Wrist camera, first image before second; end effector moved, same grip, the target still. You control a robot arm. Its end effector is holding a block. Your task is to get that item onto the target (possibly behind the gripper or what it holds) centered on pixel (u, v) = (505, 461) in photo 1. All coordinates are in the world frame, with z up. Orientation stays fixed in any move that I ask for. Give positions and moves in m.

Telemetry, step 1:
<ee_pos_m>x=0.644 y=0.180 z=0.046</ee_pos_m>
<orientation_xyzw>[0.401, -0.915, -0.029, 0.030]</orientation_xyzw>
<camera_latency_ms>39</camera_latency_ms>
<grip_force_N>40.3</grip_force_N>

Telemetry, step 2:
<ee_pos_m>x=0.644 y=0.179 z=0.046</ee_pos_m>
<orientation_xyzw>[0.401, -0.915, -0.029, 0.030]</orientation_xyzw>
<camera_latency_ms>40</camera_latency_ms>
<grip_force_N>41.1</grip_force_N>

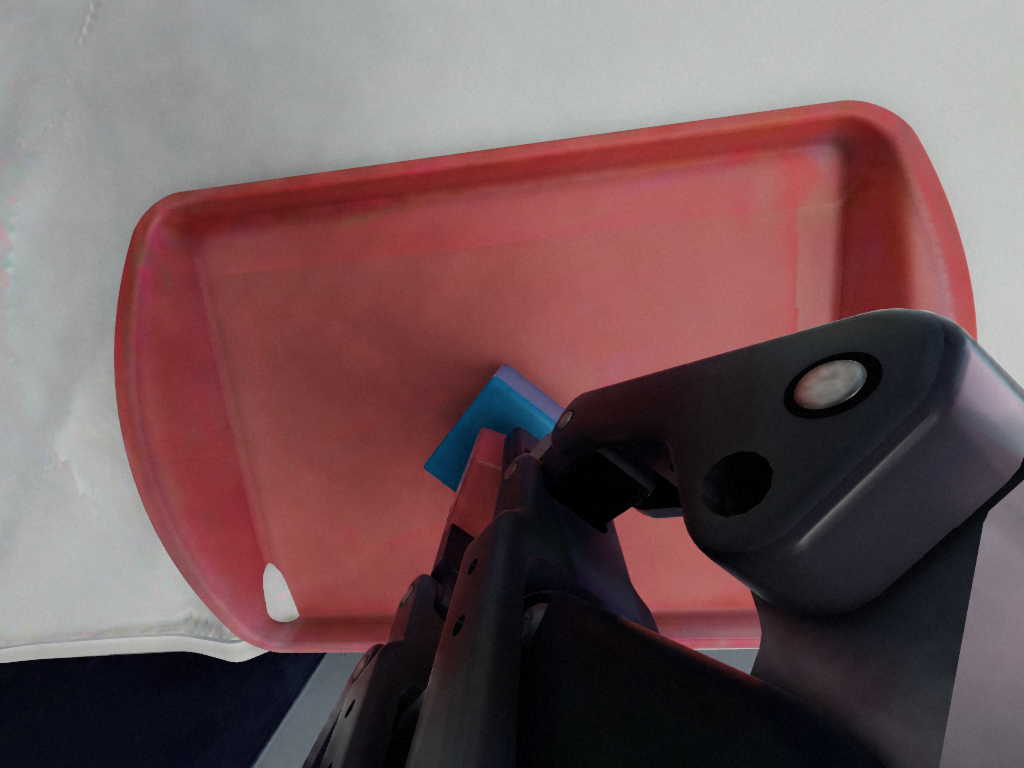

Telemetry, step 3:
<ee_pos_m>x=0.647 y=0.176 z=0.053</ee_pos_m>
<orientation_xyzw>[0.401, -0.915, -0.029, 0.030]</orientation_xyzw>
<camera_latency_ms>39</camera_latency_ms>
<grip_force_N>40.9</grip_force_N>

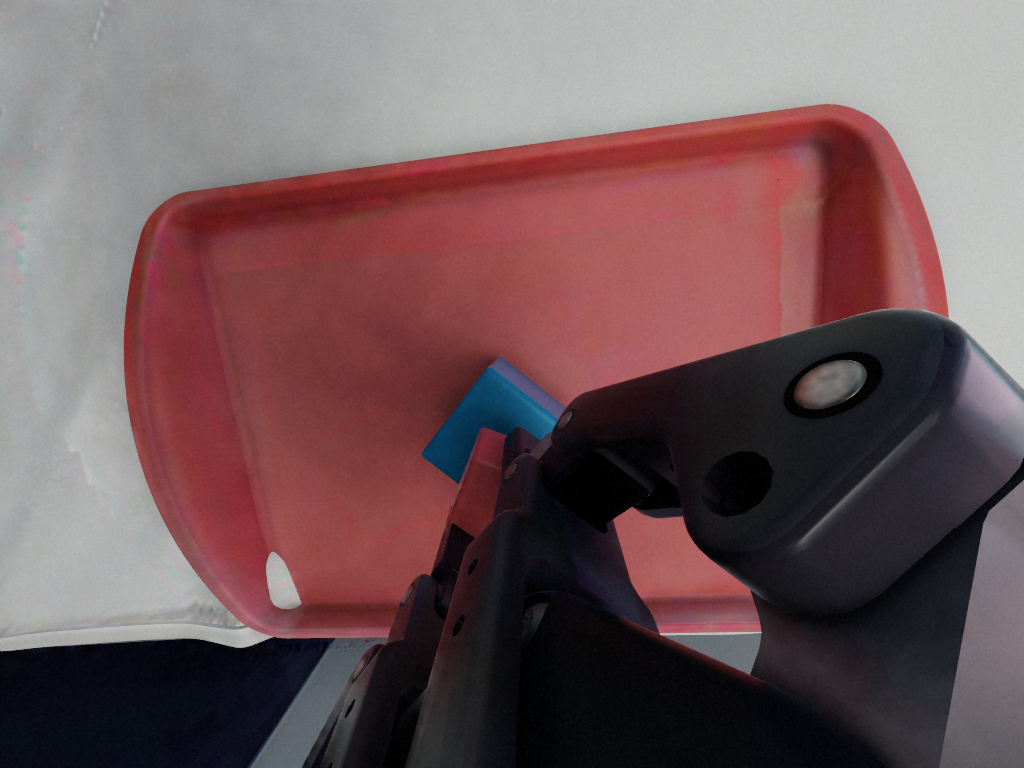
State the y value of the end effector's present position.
0.176 m
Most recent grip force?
40.9 N
